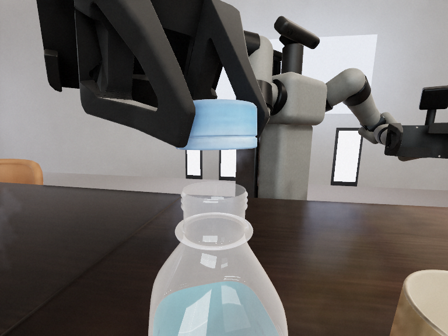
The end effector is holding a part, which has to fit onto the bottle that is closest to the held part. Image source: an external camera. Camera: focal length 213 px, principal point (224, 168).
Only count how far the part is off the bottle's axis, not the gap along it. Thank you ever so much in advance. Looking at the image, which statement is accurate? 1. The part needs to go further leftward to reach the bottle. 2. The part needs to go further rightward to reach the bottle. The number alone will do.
1
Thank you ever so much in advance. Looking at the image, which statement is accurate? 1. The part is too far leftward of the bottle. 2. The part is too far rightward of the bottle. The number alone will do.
2
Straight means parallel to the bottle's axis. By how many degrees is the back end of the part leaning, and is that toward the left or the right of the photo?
2°, toward the left.
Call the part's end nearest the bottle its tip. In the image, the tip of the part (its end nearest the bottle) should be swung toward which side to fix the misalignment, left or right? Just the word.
left
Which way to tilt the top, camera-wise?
Toward the camera.
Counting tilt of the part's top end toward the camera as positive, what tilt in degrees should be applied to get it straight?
2°
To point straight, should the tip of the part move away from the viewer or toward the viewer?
away
